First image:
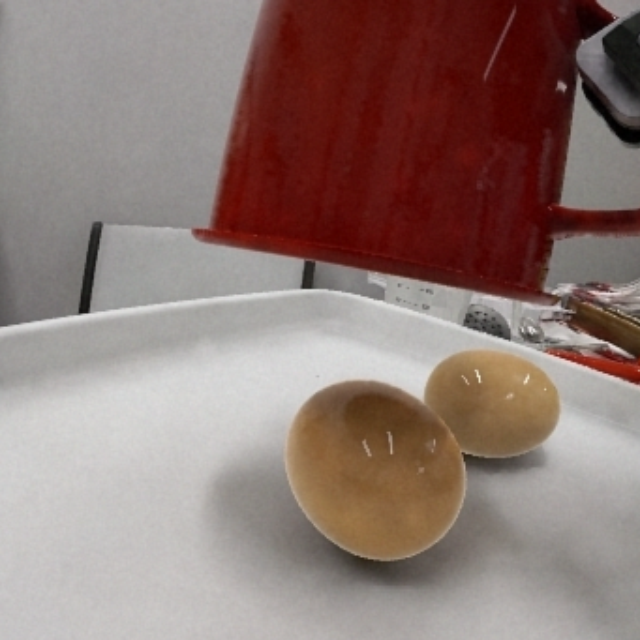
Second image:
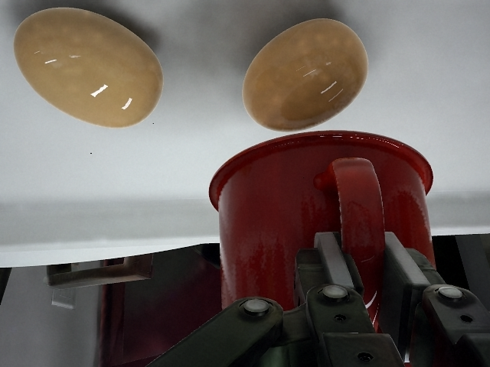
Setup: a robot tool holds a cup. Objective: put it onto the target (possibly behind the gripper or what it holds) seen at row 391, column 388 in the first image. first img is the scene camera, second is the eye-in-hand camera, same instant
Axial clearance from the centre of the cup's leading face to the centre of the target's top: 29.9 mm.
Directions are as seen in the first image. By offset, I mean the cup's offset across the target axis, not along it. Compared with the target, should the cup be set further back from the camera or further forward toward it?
Further forward
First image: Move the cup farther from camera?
No
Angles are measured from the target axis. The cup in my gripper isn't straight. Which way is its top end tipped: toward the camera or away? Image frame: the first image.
Away from the camera.
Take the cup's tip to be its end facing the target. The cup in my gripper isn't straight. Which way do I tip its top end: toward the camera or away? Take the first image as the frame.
Toward the camera.
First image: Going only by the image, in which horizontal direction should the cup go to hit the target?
Rightward
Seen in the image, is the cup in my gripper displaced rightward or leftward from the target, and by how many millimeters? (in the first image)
Leftward, 8 mm
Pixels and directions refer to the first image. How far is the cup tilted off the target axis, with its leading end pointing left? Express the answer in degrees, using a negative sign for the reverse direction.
0.0
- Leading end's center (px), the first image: (377, 268)
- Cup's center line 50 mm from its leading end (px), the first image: (412, 81)
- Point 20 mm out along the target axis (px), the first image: (403, 315)
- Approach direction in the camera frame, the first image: [-0.17, 0.90, 0.40]
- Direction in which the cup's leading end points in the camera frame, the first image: [-0.18, 0.92, 0.35]
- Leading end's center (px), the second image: (317, 186)
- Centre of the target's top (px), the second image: (314, 114)
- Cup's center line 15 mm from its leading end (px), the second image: (320, 218)
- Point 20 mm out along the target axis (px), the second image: (320, 154)
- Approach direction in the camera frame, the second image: [-0.07, -0.87, 0.48]
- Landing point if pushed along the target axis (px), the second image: (308, 128)
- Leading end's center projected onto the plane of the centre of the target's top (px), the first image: (357, 380)
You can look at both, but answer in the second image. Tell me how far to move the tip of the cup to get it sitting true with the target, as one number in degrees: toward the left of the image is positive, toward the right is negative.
3.2°
